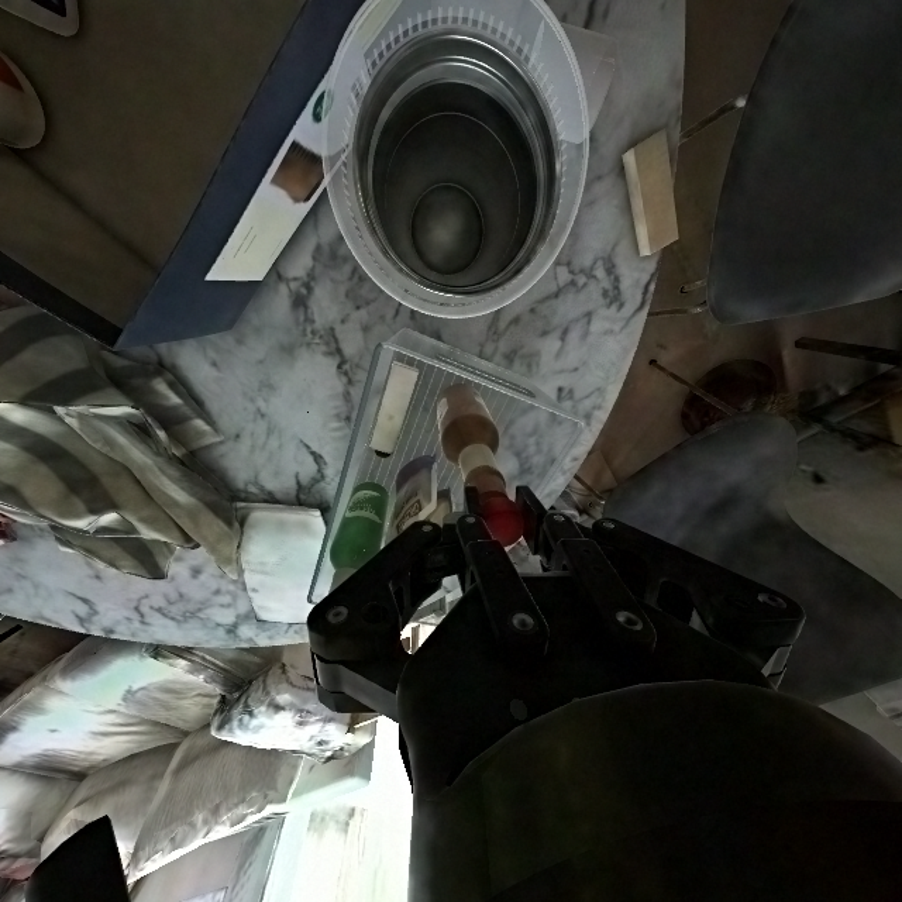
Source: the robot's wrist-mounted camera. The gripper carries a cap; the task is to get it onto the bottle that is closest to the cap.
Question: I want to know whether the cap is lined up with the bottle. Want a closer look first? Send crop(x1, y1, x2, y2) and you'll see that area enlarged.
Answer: crop(410, 420, 560, 570)
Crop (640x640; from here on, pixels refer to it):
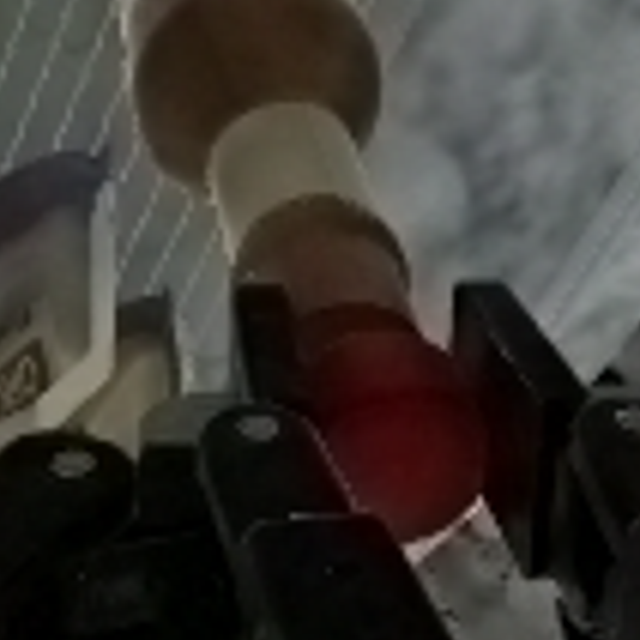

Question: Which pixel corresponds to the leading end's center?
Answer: (374, 409)

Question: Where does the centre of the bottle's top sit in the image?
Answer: (345, 371)

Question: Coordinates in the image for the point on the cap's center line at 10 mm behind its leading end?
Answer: (387, 461)

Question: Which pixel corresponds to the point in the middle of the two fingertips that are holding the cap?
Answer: (360, 349)

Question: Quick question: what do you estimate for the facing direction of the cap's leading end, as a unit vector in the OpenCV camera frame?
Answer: [-0.02, -0.45, 0.89]

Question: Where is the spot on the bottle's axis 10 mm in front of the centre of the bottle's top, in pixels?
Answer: (359, 421)

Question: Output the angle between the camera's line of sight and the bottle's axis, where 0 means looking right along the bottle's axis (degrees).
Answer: 40.5°

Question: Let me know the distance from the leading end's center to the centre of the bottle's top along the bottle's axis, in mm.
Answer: 6 mm

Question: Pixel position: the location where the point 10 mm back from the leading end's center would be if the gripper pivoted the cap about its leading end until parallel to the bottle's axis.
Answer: (390, 463)

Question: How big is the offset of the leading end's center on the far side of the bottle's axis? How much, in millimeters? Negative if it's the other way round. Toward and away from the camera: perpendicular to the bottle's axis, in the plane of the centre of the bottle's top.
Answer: 2

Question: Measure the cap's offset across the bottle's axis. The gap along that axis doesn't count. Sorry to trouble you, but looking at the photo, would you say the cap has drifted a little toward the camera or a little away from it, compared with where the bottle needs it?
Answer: away

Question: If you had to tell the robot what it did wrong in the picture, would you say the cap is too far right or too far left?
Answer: I'd say it's too far right.

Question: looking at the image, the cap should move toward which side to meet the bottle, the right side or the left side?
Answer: the left side

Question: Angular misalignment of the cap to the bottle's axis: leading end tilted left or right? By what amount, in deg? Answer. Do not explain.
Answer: right, 1.6°

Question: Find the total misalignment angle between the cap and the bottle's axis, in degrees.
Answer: 2.8°
